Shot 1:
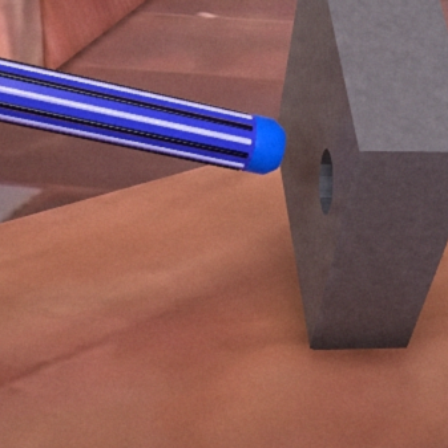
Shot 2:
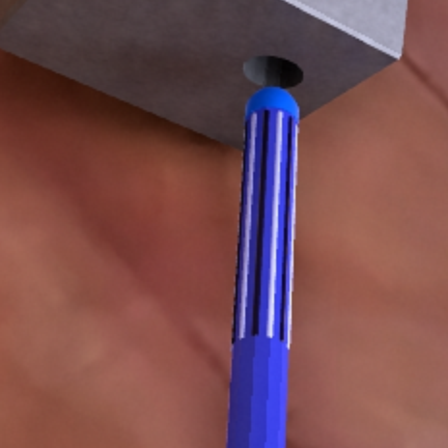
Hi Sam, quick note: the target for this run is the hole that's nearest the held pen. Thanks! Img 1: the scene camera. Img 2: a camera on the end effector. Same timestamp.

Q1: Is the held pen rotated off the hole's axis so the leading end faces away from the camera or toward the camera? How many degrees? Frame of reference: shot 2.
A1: 12 degrees away

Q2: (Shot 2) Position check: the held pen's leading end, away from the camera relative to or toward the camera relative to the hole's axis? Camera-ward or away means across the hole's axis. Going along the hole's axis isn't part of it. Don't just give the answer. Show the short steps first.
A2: Shot 2: leading end at (272,99), hole at (273,72)
Shot 1: leading end at (278,149), hole at (325,182)
Let g be the gap along the axis, d the offset away from shot 2's camera, and s the offset to the right in shot 2
s ≈ 0.4 mm
In shot 2 it looks 3.4 mm out along the axis: 0.86 g + 0.51 d = 3.4
In shot 1 it looks -3.9 mm across the axis (down is positive): 0.96 d + 0.29 s = -3.9
Solving: g = 6.4 mm, d = -4.2 mm
=> Toward
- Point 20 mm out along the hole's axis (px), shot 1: (168,181)
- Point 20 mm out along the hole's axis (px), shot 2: (254,209)
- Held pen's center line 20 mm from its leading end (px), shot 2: (266,228)
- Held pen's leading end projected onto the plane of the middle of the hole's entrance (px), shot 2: (278,56)
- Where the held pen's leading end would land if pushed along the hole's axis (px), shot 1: (329,149)
